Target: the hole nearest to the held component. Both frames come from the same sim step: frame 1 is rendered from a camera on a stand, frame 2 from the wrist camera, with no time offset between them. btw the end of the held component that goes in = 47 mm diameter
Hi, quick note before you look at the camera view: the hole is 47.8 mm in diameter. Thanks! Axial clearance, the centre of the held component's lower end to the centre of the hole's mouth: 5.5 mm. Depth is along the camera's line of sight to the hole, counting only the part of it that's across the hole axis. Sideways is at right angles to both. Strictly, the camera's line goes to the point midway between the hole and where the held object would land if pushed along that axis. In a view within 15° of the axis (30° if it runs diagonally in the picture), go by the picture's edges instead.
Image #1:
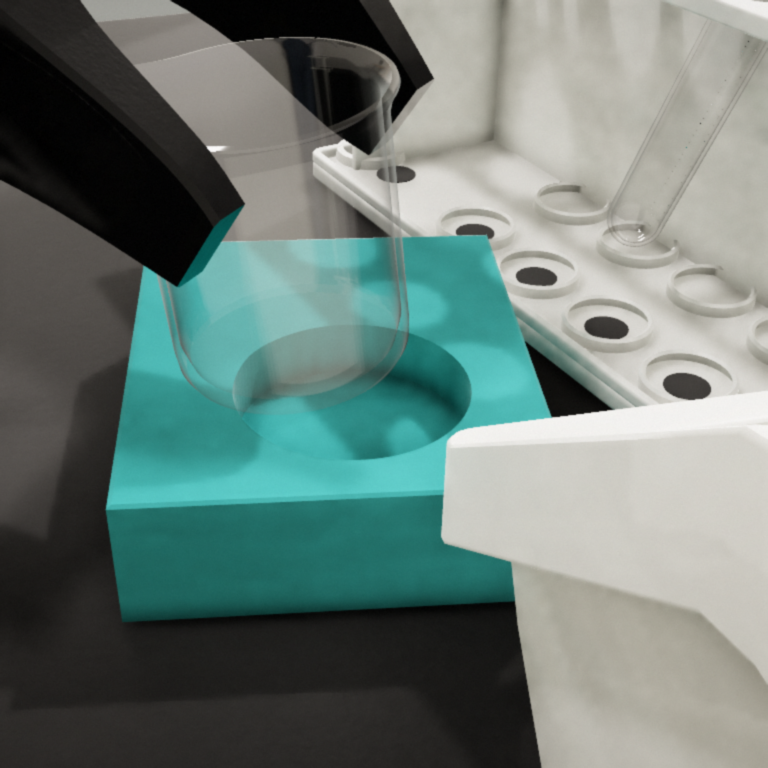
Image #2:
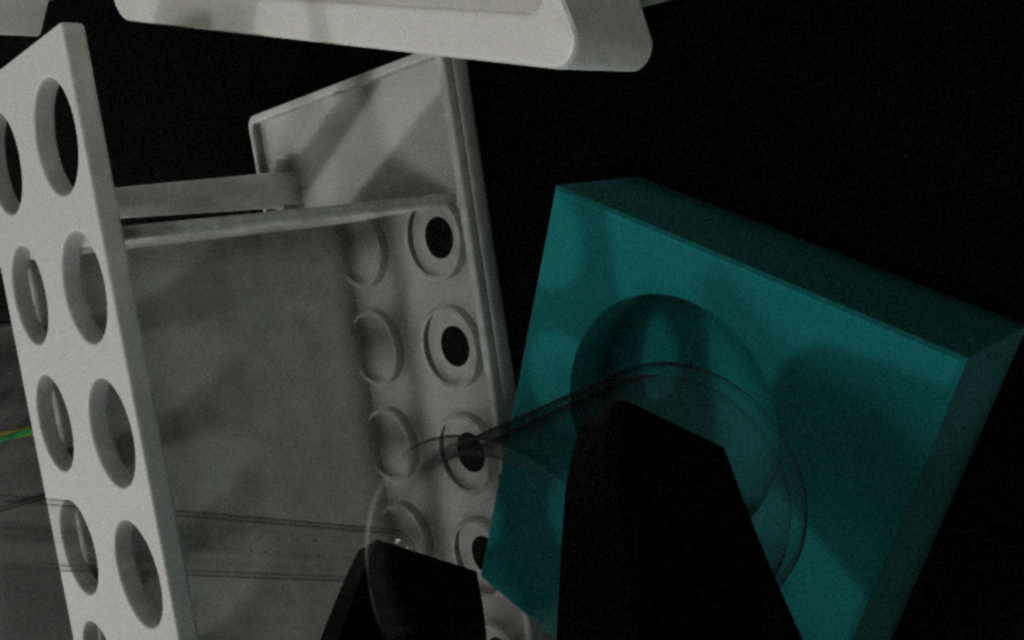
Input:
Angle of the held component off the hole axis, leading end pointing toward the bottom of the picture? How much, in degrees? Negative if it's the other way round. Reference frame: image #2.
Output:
-4
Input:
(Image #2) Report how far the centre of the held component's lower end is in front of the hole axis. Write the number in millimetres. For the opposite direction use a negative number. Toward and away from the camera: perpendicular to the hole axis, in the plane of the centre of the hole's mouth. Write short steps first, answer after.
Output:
Image #2: leading end at [687, 483], hole at [664, 418]
Image #1: leading end at [295, 349], hole at [351, 386]
Let g be the gap along the axis, d the offset away from image #2's camera, and s the offset downward in image #2
s ≈ 12.3 mm
In image #2 it looks 0.9 mm out along the axis: 0.64 g + 0.77 d - 0.04 s = 0.9
In image #1 it looks -11.5 mm across the axis (right is positive): 0.6 d - 0.8 s = -11.5
Solving: g = 5.5 mm, d = -2.8 mm
So: 2.8
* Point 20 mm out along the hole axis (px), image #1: [352, 300]
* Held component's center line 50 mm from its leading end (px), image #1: [258, 115]
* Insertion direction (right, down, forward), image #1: [-0.02, 0.83, 0.56]
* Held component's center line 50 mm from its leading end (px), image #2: [515, 602]
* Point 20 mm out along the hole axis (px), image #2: [597, 446]
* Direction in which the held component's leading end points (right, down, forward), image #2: [0.63, -0.20, 0.75]
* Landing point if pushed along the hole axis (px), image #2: [704, 474]
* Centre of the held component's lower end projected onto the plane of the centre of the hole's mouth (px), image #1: [295, 371]
